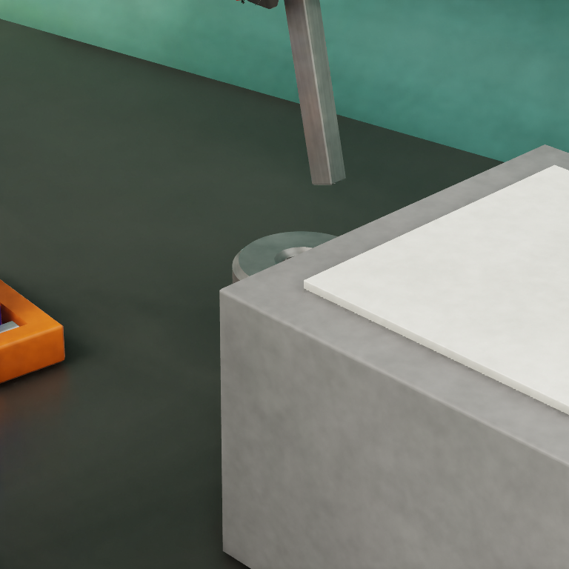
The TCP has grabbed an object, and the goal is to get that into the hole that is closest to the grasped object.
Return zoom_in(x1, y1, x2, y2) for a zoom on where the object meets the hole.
zoom_in(230, 70, 480, 320)
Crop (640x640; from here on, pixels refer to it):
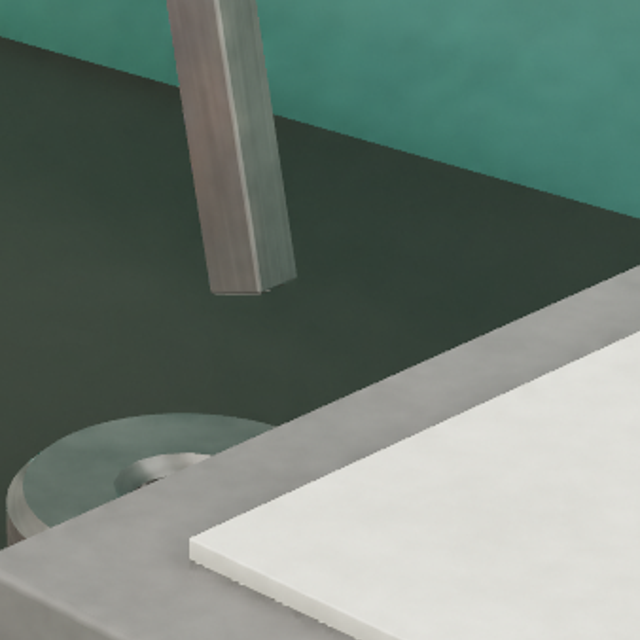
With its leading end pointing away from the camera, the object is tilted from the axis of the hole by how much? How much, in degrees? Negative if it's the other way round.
-13
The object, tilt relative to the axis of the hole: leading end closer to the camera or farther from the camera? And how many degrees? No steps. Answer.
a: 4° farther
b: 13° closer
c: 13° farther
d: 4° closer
b
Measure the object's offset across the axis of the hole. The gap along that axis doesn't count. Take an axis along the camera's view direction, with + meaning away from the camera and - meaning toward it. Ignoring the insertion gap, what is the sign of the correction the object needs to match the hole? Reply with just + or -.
-
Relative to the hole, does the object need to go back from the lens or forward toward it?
Forward toward the lens, 1.5 mm.
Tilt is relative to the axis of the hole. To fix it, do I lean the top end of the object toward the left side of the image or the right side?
Right side
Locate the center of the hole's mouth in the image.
(186, 485)
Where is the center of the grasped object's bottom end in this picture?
(254, 287)
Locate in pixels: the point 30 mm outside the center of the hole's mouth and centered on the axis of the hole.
(188, 262)
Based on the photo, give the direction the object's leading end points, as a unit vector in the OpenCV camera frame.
[0.15, 0.96, 0.25]
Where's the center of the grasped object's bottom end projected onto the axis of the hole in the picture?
(188, 291)
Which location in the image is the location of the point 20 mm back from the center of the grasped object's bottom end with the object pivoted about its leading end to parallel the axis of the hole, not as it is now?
(257, 133)
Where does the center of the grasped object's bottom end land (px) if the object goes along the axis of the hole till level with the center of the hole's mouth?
(250, 481)
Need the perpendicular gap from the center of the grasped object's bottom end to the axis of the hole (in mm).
8.1
